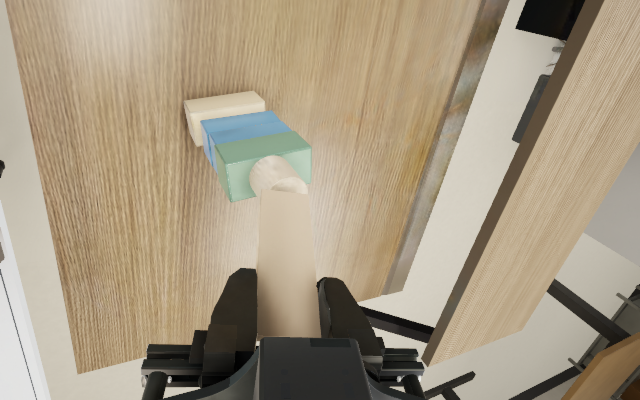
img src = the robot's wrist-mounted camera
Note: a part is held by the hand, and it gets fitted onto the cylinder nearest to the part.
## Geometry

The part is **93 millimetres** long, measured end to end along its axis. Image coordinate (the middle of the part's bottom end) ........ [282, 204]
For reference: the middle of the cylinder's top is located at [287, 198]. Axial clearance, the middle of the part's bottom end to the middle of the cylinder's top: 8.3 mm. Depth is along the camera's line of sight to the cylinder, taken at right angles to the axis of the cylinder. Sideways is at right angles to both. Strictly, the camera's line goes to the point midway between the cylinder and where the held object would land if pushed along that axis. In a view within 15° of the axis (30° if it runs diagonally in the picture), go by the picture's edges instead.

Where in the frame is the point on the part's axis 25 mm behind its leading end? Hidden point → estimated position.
[283, 231]

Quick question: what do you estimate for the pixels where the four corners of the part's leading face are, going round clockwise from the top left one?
[261, 188], [308, 193], [302, 219], [257, 214]

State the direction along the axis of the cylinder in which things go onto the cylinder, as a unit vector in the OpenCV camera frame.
[-0.45, -0.51, 0.73]

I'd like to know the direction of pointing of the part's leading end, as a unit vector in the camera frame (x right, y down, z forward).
[-0.10, -0.57, 0.81]

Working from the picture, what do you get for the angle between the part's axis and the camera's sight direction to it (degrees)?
35

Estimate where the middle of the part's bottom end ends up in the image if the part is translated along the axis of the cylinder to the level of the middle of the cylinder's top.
[277, 197]

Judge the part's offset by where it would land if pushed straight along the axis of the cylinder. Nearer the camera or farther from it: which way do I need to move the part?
Farther from it.

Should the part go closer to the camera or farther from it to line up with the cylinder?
Farther

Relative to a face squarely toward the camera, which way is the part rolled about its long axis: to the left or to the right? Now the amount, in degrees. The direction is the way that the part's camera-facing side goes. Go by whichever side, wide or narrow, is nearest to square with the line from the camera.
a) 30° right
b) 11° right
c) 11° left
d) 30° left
b

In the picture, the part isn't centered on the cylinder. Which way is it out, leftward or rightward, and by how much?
Leftward, 4.4 mm

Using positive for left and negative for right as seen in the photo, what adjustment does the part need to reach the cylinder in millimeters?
-4.4 mm

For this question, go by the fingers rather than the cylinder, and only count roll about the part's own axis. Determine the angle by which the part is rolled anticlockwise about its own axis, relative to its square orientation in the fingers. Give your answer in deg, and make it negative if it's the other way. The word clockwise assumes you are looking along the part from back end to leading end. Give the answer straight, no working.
-1
